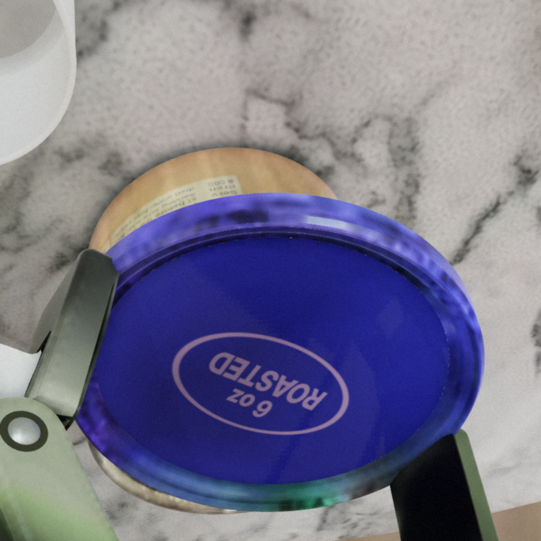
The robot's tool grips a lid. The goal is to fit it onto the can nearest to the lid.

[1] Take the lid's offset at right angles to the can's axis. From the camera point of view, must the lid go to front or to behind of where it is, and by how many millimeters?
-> To behind, 25.8 mm
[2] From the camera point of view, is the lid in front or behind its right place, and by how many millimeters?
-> In front, 25.8 mm
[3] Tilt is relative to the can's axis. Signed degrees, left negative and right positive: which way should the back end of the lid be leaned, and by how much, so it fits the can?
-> +12°
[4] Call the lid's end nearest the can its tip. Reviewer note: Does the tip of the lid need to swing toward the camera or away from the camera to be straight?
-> The tip needs to swing 2° toward the camera.
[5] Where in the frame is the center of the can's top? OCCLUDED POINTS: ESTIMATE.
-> x=264, y=412
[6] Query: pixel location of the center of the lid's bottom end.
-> x=274, y=368
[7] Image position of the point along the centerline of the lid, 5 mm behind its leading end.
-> x=274, y=385
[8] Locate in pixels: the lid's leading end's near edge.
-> x=228, y=194
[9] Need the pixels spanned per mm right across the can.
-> 4.0
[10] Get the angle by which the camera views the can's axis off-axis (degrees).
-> 50 degrees
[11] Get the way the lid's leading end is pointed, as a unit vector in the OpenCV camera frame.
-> [-0.04, -0.64, 0.77]
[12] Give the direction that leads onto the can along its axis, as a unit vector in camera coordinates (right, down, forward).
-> [-0.25, -0.62, 0.74]
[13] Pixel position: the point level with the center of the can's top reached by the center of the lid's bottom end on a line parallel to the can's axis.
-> x=263, y=334
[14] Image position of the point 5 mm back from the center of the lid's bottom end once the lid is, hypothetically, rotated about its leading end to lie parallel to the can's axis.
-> x=279, y=384
